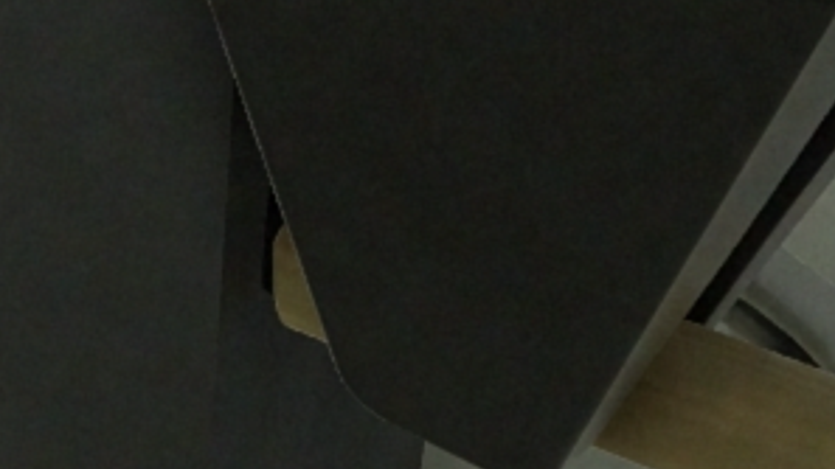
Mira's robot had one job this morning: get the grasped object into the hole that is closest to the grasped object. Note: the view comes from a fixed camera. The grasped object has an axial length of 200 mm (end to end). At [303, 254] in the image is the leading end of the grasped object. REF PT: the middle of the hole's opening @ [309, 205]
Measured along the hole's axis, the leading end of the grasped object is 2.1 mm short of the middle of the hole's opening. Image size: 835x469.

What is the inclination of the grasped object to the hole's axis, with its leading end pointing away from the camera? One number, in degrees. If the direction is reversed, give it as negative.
7.4

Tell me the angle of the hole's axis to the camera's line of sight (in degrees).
65.8

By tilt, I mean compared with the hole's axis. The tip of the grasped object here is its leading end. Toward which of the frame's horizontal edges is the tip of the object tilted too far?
Toward the bottom edge

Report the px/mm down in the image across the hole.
20.4

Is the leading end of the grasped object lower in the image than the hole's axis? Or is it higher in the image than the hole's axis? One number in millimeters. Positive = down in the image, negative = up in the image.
2

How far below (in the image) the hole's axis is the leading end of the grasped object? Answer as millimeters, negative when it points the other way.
2

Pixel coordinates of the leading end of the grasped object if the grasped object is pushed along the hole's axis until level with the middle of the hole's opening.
[264, 237]

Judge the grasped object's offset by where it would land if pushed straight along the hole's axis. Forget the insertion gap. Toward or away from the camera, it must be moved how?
Away from the camera

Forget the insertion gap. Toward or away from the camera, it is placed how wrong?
Too much toward the camera

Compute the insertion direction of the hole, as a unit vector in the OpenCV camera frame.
[-0.90, -0.40, 0.16]

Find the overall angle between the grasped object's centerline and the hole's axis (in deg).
7.9
